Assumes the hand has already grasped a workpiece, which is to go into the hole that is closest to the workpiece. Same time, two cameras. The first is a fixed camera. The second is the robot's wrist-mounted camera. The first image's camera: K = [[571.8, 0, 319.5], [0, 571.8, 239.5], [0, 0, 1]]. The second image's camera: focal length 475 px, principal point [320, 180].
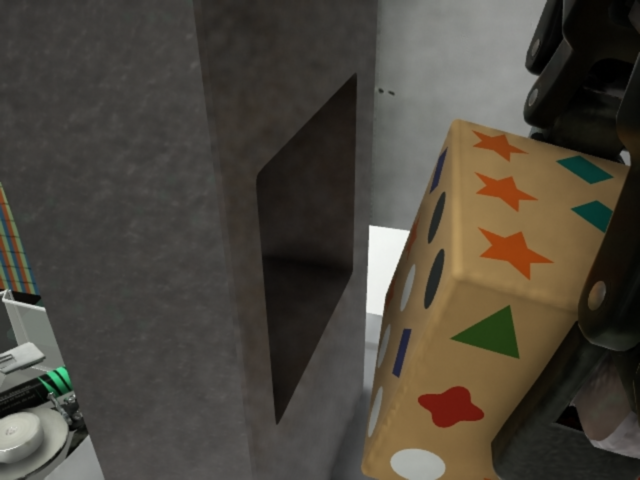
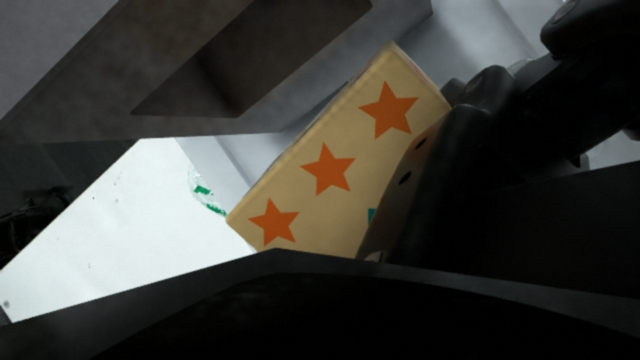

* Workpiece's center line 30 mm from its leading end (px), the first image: [541, 325]
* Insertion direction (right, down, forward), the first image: [-0.95, -0.16, 0.28]
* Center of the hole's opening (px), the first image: [319, 238]
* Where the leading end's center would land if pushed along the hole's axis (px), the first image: [317, 270]
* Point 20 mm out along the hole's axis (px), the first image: [408, 253]
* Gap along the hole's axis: 20.7 mm
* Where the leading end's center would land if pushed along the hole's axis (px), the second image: [276, 59]
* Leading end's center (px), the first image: [407, 287]

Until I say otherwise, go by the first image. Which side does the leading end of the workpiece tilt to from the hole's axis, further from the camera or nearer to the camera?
Nearer

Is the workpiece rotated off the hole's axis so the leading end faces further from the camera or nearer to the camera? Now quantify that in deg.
Nearer, 15°
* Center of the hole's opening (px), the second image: [269, 52]

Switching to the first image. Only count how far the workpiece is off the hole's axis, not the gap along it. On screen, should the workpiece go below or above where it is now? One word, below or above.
above

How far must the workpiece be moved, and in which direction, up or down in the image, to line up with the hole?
7.2 mm up
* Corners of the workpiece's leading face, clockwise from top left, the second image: [390, 38], [389, 46], [221, 221], [274, 158]

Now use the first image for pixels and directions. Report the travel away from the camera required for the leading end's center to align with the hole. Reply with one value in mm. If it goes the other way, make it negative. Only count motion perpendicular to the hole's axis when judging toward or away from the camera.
-3.6

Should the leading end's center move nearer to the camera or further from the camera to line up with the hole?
Nearer

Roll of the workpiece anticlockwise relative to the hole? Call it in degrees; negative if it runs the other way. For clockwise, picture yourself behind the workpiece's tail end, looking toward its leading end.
2

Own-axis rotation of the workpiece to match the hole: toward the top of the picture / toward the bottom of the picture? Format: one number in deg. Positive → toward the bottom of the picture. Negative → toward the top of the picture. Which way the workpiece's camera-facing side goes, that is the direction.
-2
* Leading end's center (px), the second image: [316, 117]

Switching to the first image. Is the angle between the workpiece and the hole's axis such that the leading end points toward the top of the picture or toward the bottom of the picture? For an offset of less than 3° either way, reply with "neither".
Up
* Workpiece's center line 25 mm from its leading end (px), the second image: [378, 177]
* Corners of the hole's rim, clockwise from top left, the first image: [357, 70], [352, 272], [276, 428], [255, 175]

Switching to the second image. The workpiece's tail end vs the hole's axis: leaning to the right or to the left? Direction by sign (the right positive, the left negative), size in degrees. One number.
11

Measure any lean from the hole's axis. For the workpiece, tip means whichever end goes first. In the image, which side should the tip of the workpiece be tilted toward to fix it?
Right
